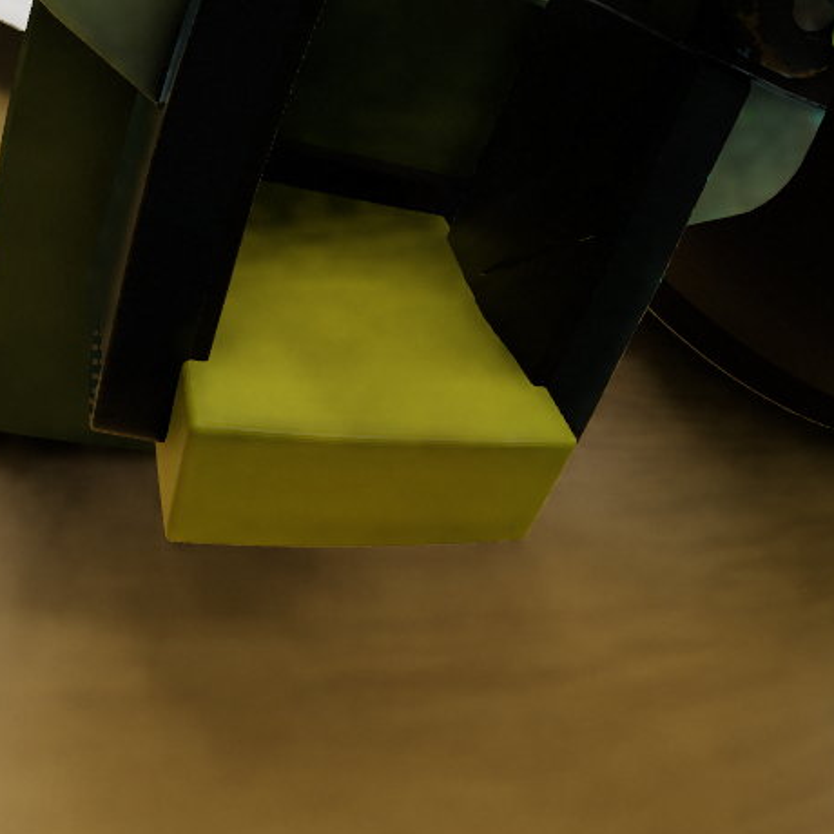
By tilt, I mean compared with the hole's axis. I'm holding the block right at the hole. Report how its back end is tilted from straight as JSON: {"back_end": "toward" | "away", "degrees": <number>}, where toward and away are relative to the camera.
{"back_end": "toward", "degrees": 4}

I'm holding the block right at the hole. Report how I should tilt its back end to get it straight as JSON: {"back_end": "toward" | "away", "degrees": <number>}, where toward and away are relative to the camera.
{"back_end": "away", "degrees": 4}

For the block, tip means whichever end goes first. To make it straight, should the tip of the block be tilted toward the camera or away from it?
The tip should be tilted 4° toward the camera.

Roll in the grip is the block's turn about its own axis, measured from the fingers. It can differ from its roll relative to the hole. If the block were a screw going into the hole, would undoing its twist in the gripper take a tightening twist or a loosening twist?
It would take a tightening twist of 3 degrees.
